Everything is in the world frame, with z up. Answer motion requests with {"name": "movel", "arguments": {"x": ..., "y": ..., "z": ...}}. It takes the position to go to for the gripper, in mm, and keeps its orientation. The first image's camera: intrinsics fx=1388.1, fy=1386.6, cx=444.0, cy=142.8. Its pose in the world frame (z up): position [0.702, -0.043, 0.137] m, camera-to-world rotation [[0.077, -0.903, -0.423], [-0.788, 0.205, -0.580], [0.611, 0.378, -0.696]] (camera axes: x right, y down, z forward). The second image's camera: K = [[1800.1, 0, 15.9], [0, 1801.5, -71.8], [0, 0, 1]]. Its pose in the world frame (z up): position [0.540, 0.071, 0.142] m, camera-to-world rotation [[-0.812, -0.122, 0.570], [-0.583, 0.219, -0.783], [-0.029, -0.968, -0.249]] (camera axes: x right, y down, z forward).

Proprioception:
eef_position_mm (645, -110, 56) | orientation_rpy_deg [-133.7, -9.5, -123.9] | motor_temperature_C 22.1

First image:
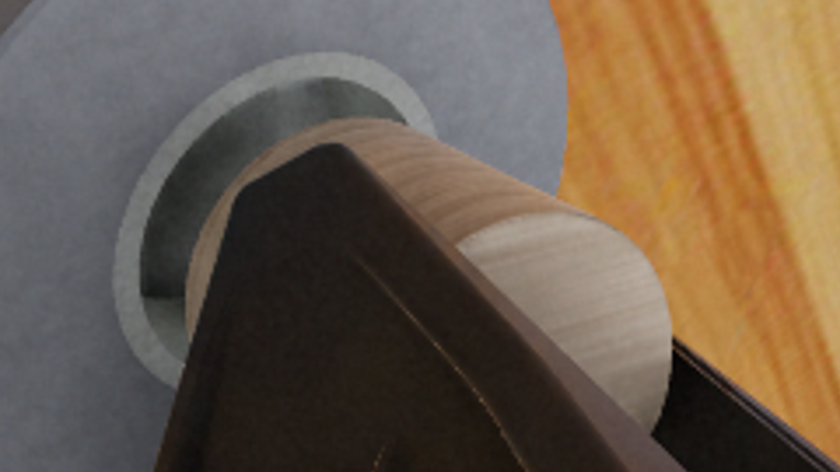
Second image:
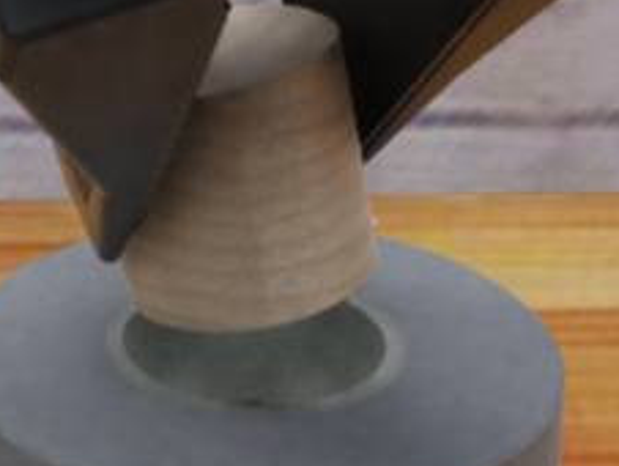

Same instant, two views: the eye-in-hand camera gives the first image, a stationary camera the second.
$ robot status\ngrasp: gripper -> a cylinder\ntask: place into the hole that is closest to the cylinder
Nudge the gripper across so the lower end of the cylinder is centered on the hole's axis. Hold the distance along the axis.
{"name": "movel", "arguments": {"x": 645, "y": -110, "z": 56}}
